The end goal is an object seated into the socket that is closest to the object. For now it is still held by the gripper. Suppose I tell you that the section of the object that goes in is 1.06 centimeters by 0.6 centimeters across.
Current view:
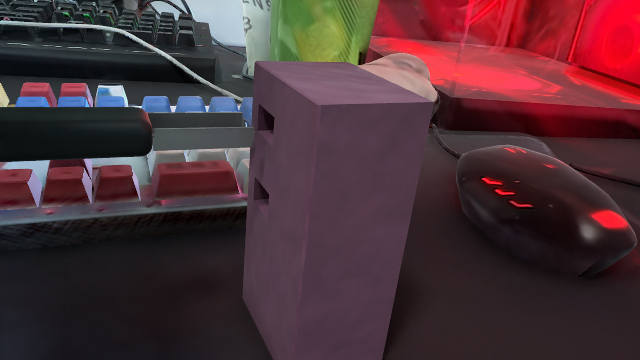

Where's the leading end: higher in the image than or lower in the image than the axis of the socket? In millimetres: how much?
1.1 mm lower
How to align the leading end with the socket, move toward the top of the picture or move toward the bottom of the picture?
up
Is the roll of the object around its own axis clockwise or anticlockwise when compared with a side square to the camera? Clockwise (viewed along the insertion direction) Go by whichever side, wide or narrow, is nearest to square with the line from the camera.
clockwise
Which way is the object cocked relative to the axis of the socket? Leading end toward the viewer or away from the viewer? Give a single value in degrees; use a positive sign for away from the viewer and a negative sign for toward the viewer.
1
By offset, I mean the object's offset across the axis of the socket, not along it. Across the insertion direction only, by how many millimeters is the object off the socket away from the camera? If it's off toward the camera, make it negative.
+2.2 mm
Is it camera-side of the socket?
No.
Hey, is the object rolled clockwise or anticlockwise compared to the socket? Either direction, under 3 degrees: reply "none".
clockwise
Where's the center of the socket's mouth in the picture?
(265, 124)
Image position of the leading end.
(248, 129)
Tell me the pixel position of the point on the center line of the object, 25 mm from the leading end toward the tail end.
(156, 131)
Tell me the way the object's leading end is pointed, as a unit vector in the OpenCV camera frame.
[0.89, -0.06, 0.45]
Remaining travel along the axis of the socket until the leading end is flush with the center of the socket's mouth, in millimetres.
4.3 mm
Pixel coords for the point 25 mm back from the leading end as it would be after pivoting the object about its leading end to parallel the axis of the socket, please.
(156, 133)
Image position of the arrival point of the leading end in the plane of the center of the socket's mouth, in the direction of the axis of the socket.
(263, 128)
